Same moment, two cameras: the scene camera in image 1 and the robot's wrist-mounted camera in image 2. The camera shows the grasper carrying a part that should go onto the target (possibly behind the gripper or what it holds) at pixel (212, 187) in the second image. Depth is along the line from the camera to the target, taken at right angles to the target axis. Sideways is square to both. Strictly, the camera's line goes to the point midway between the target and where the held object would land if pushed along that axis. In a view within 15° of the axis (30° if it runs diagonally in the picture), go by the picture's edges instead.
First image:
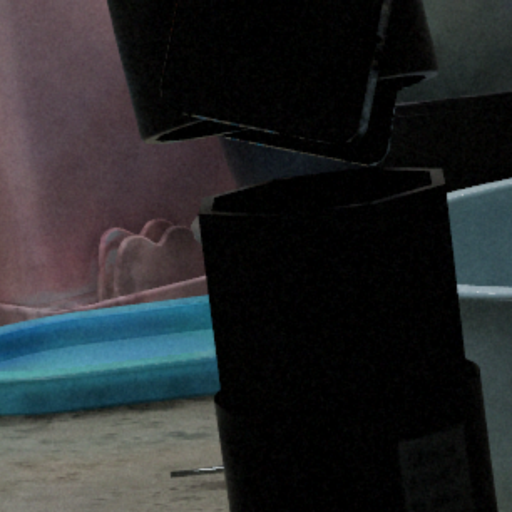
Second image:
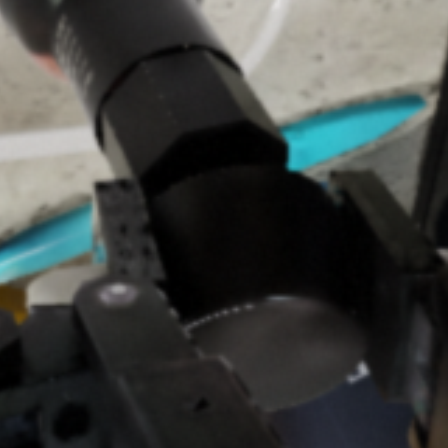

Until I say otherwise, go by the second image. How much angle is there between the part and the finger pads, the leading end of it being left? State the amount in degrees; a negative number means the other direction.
0

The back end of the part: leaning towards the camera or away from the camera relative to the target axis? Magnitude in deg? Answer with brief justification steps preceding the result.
If it were straight, the part would be seen about 49° from end-on
It's seen about 51° from end-on
Its back end leans 51 - 49 = 2° away from the camera, so its leading end points towards the camera
Final answer: Away, 2°

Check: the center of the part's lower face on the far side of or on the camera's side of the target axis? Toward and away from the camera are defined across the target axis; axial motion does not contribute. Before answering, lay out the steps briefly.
The second image: leading end at [230, 233], target at [212, 187]
The first image: leading end at [290, 109], target at [320, 191]
Let g be the gap along the axis, d the offset away from the second image's camera, and s the offset to the right in the second image
s ≈ -1.1 mm
In the second image it looks 8.2 mm out along the axis: 0.72 g + 0.69 d = 8.2
In the first image it looks 9.4 mm out along the axis: 0.99 g - 0.05 d - 0.14 s = 9.4
Solving: g = 9.4 mm, d = 2.0 mm
Final answer: Far side
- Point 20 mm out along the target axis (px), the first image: [299, 12]
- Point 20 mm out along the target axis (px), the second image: [256, 267]
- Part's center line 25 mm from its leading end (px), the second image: [257, 360]
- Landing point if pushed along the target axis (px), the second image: [211, 197]
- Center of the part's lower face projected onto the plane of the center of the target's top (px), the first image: [300, 193]

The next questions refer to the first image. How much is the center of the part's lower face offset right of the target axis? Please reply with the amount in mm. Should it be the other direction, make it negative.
-2.2

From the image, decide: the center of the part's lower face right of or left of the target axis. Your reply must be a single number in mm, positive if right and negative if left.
-2.2

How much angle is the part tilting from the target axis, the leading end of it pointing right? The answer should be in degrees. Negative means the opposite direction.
6

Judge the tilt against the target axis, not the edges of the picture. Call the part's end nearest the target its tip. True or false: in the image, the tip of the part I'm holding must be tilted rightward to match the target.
False
